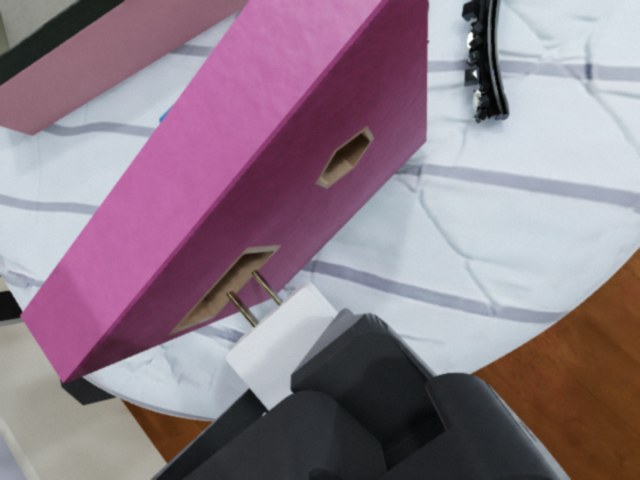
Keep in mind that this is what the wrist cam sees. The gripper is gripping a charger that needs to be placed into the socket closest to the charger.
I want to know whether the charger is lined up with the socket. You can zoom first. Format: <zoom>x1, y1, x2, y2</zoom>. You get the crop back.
<zoom>140, 180, 320, 360</zoom>
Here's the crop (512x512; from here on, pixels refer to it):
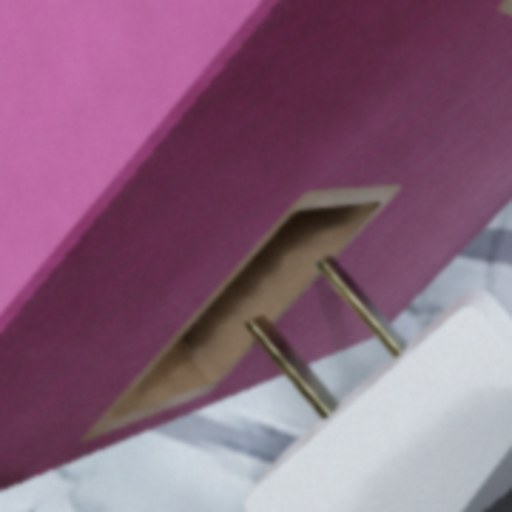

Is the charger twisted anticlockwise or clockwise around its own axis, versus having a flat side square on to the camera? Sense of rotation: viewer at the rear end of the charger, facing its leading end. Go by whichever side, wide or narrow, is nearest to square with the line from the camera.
Anticlockwise

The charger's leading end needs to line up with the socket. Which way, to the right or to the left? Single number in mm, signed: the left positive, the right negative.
5.2

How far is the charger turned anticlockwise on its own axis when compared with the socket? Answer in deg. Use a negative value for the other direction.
-15

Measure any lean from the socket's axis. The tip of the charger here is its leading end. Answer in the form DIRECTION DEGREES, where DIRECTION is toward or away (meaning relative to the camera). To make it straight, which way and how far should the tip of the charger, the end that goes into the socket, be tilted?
away 10

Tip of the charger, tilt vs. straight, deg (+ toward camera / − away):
10°

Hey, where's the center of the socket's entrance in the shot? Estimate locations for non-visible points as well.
(250, 306)

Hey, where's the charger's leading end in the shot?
(287, 289)

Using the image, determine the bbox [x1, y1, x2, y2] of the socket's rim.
[102, 201, 383, 423]

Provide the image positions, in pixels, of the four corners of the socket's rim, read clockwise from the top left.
(295, 210), (383, 201), (215, 381), (102, 423)

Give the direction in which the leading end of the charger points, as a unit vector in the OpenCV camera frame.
[-0.66, -0.75, 0.03]

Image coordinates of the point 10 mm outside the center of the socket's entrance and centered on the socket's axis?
(296, 362)

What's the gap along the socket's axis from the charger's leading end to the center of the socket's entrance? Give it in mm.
1.5 mm

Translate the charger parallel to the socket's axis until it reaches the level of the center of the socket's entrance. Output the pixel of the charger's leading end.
(281, 281)

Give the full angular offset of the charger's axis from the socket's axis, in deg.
10
